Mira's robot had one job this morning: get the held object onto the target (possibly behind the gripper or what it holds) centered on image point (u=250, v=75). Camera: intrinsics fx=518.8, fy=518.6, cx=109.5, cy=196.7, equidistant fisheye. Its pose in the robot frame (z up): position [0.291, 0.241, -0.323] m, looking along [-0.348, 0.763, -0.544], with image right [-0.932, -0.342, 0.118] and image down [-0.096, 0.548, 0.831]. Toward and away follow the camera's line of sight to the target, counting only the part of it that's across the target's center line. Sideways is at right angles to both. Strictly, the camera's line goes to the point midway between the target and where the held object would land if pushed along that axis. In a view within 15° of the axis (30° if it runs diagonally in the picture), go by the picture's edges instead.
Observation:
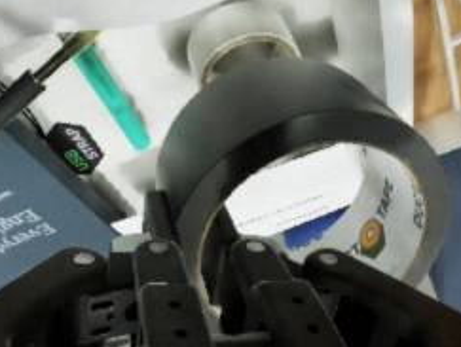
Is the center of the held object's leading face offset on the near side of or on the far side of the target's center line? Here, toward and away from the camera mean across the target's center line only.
Far side
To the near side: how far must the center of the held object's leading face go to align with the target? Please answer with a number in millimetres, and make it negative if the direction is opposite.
5.4
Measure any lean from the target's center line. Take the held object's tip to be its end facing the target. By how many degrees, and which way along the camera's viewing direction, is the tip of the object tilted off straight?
24.1° away from the camera
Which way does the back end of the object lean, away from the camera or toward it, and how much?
Toward the camera, 24.1 degrees.
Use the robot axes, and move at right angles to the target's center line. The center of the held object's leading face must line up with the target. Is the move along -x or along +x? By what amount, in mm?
+x, 0.9 mm
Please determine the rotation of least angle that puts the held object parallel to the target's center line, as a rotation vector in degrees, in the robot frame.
[-20, -14, 0]
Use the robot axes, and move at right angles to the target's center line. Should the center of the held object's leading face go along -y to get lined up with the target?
Yes
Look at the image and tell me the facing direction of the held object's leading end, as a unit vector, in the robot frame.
[-0.23, 0.35, -0.91]
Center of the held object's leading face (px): (277, 174)
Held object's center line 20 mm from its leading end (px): (292, 202)
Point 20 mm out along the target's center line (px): (264, 109)
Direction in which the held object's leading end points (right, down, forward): [-0.01, -0.54, 0.84]
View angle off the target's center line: 48.0 degrees
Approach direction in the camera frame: [-0.12, -0.83, 0.54]
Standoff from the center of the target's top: 48.4 mm
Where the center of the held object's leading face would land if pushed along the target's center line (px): (244, 86)
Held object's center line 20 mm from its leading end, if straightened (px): (292, 217)
